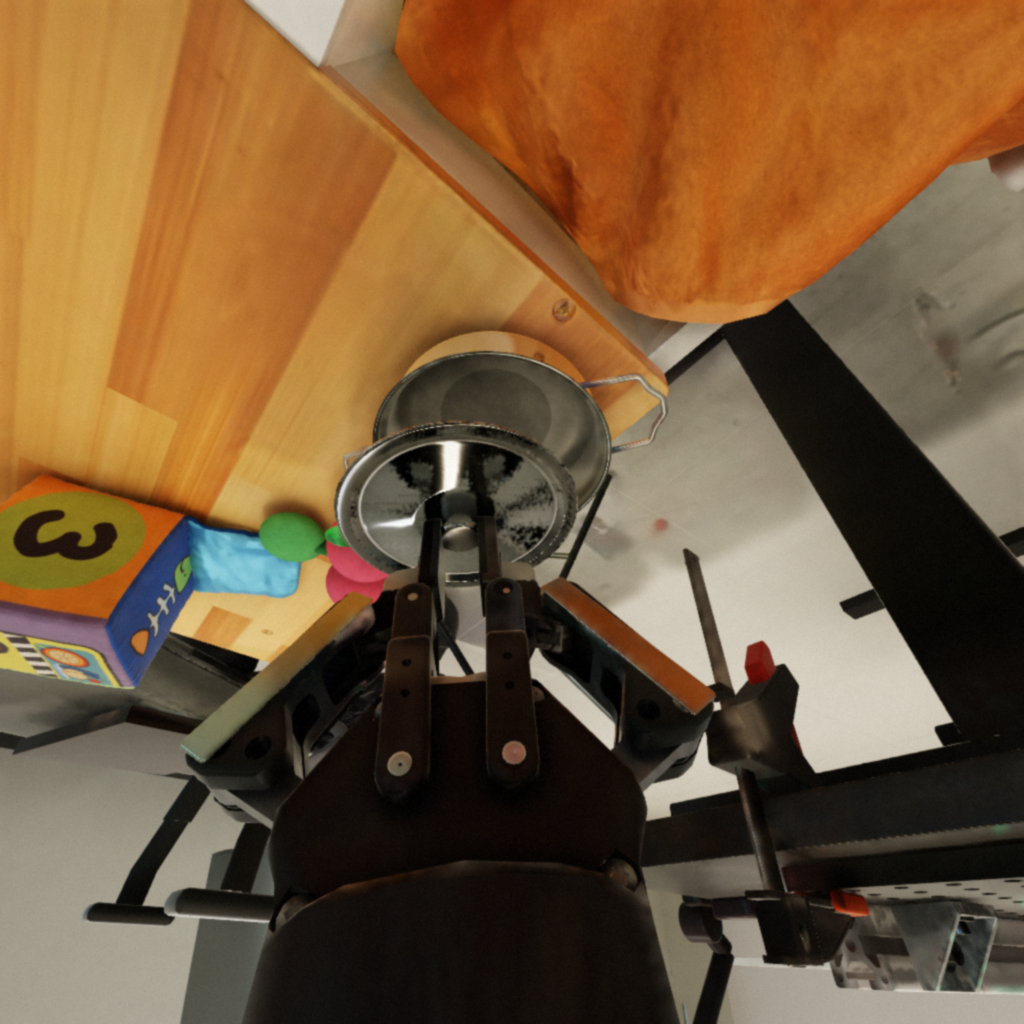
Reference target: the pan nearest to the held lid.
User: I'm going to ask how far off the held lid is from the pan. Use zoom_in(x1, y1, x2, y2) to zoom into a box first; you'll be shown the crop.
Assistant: zoom_in(230, 150, 720, 640)
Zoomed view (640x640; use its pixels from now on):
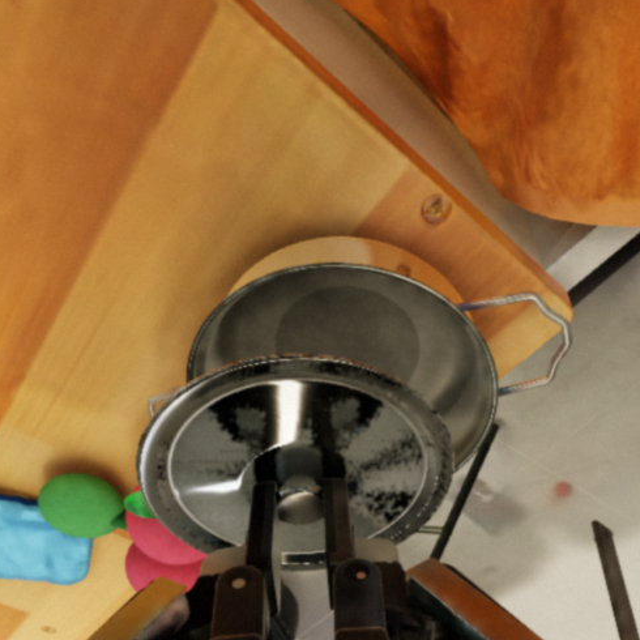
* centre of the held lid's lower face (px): (299,476)
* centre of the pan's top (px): (342,406)
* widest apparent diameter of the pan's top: 313 px
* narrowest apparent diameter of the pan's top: 241 px
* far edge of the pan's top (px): (327,504)
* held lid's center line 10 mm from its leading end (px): (300,500)
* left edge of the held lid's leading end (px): (139,472)
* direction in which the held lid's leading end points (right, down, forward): [-0.09, -0.73, 0.68]
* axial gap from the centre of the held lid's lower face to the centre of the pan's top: 17.9 mm
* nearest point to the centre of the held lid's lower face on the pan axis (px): (338,444)
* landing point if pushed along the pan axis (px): (305,438)
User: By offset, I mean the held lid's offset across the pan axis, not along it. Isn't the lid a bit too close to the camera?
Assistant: No
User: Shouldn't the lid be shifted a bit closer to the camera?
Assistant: Yes
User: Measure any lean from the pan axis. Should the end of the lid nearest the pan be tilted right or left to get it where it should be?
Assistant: right
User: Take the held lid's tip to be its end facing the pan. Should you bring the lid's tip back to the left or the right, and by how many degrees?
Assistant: The right, 7°
